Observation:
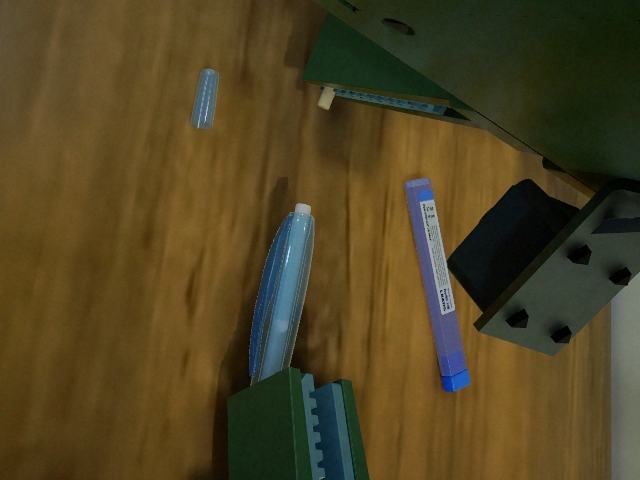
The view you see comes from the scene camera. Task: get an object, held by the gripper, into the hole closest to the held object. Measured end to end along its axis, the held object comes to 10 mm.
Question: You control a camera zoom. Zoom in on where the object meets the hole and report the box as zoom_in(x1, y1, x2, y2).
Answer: zoom_in(190, 70, 390, 270)
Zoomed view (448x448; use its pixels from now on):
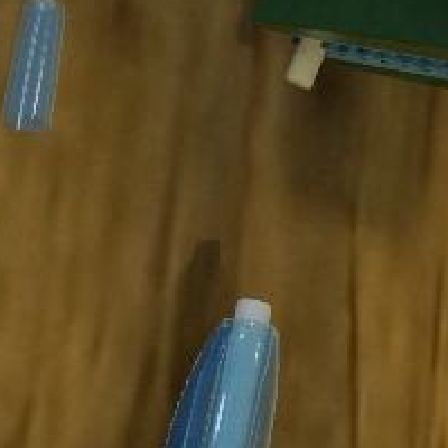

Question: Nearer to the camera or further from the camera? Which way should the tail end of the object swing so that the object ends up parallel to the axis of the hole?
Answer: Further

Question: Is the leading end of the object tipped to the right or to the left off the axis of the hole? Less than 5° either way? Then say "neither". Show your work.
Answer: Leading end at [297, 84]
10 mm back along its center line: [327, 10]
If it were straight, that would be at [311, 11]
The difference has a component of 15.2 px to the right
At about 7.84 px/mm, that's 15.2 / 7.84 = 1.9 mm
Its tail end leans asin(1.9 / 10) = 11° that way, so its leading end points to the left
Answer: Left

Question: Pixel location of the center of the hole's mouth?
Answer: [254, 304]

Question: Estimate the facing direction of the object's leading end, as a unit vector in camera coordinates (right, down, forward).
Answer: [-0.38, 0.93, 0.03]

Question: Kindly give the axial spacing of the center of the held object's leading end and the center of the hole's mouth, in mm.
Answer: 29.7 mm

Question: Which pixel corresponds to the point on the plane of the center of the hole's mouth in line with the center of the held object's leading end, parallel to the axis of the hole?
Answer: [254, 306]
